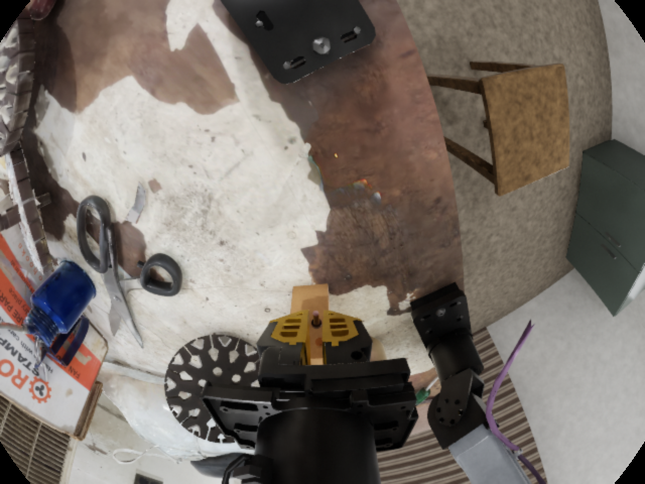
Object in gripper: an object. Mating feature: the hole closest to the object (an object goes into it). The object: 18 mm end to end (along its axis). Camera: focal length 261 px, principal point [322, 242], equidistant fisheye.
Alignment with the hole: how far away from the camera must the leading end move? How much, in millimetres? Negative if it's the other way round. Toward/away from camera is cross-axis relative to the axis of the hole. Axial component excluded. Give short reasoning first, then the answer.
Leading end at [316, 324], hole at [320, 341]
Gap along the axis ≈ 30.5 mm
Pushed straight in, it lands at [320, 344]
Its miss has a component of 2.5 px toward the camera
Scale that way ≈ 0.95 px/mm
Offset = 2.5 / 0.95 = 2.6 mm
Answer: 2.6
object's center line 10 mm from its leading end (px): [316, 318]
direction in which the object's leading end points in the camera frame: [0.02, 0.69, 0.72]
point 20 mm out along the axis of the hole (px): [317, 329]
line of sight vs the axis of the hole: 33°
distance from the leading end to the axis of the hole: 2.6 mm
